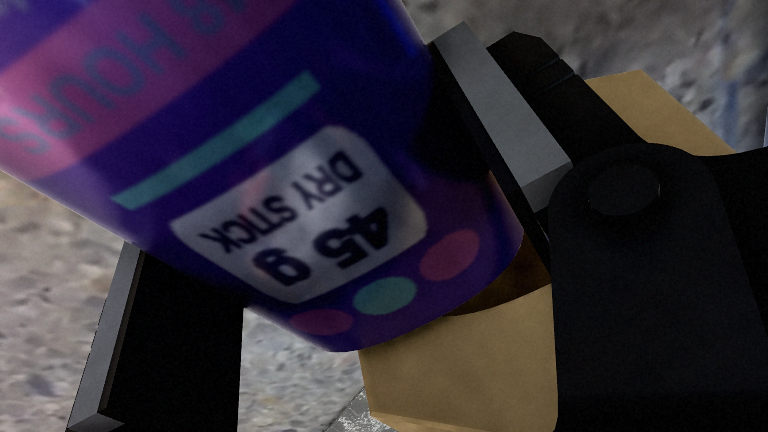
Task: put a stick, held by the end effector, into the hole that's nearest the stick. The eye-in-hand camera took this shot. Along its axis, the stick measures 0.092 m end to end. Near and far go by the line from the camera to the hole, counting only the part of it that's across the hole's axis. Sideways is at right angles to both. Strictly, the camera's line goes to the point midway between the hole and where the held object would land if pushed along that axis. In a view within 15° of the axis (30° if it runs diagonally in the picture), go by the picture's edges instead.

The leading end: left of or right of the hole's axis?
Left

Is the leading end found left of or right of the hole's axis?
Left

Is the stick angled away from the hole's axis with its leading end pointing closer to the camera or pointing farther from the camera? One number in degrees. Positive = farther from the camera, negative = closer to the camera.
+3

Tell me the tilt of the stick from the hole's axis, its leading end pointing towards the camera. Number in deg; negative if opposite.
-3
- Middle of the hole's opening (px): [514, 228]
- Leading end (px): [403, 268]
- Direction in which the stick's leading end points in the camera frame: [0.47, 0.50, 0.72]
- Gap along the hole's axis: 0.4 cm
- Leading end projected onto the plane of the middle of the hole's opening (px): [410, 276]
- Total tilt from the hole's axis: 3 degrees
